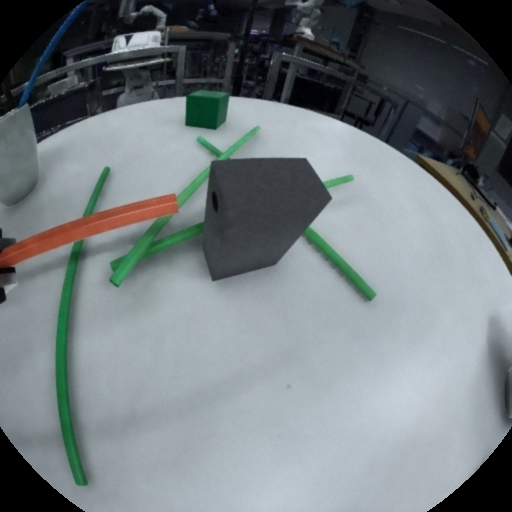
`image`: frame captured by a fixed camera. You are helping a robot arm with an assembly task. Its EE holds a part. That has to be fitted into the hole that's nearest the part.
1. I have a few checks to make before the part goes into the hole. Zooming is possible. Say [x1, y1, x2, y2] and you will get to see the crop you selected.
[90, 100, 240, 250]
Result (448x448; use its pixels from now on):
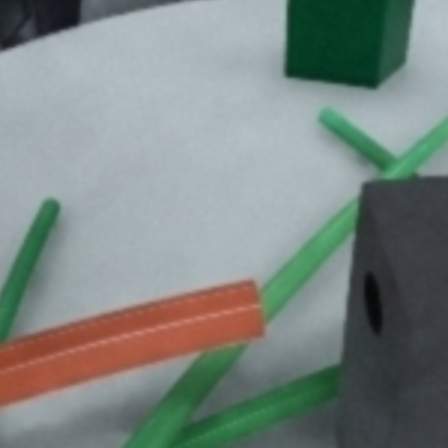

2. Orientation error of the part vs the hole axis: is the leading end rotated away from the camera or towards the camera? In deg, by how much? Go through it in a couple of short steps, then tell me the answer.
Leading end at (257, 308)
30 mm back along its center line: (28, 368)
If it were straight, that would be at (31, 358)
The difference has a component of 5.8 px towards the camera
At about 2.32 px/mm, that's 5.8 / 2.32 = 2.5 mm
Its back end leans asin(2.5 / 30) = 5° that way, so its leading end points away from the camera
Answer: 5° away

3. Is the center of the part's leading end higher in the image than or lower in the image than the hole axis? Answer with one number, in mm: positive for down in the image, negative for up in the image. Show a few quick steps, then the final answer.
Leading end at (257, 308), hole at (372, 303)
Gap along the axis ≈ 14.3 mm
Pushed straight in, it lands at (366, 290)
Its miss has a component of 13.9 px up in the image
Scale that way ≈ 7.74 px/mm
Offset = 13.9 / 7.74 = 1.8 mm
Answer: -1.8

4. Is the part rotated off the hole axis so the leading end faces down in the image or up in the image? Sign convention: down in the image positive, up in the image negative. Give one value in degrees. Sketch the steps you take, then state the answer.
Leading end at (257, 308)
30 mm back along its center line: (28, 368)
If it were straight, that would be at (31, 358)
The difference has a component of 8.5 px down in the image
At about 8.17 px/mm, that's 8.5 / 8.17 = 1.0 mm
Its back end leans asin(1.0 / 30) = 2° that way, so its leading end points up in the image
Answer: -2

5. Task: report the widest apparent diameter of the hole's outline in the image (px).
66

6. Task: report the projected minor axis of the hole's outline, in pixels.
16

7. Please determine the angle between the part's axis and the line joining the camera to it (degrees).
82

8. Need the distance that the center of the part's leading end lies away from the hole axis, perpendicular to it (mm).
3.2
